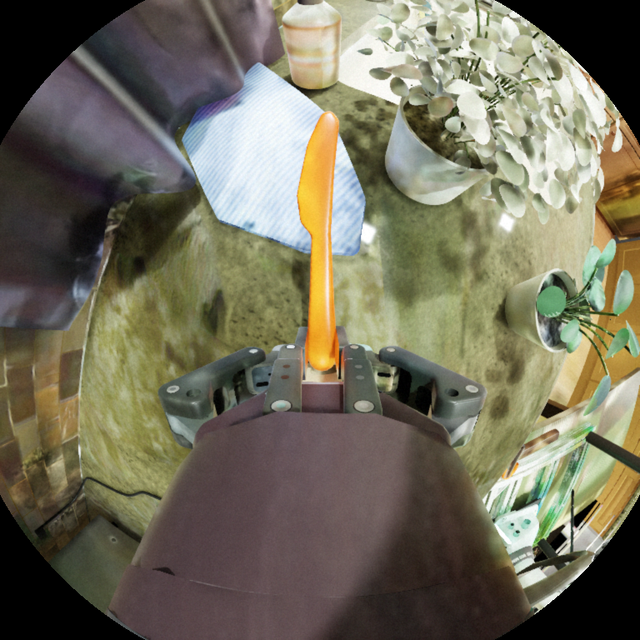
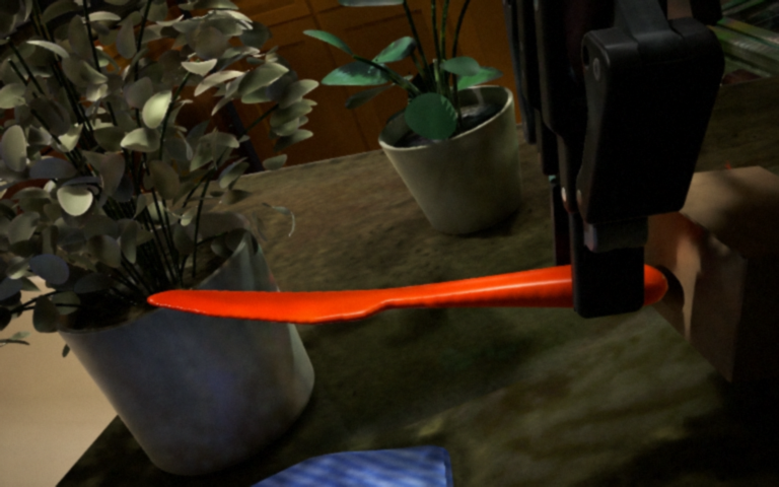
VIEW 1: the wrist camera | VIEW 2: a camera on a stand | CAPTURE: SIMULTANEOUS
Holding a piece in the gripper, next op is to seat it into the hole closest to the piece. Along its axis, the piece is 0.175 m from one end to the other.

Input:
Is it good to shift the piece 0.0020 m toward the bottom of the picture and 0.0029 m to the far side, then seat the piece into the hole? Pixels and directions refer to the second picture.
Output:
No. Swing the piece's back end 4.0 deg toward the bottom of the picture and 3.6 deg to the near side, pivoting on its leading end. Then make that move, and slide it straight in.
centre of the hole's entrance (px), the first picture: [324, 369]
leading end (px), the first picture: [322, 370]
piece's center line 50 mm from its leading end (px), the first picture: [320, 305]
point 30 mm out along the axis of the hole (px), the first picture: [319, 333]
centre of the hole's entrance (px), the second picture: [668, 287]
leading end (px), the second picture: [665, 282]
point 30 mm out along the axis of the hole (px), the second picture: [585, 298]
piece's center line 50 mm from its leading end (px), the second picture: [521, 290]
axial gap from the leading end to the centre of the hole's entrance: 0.0019 m
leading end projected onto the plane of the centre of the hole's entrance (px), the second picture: [671, 281]
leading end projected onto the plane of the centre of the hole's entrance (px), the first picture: [322, 372]
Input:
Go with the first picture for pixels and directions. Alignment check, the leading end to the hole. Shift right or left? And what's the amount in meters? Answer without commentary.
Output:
right, 0.0017 m
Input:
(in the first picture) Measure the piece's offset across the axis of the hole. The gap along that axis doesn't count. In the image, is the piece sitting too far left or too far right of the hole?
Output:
Left
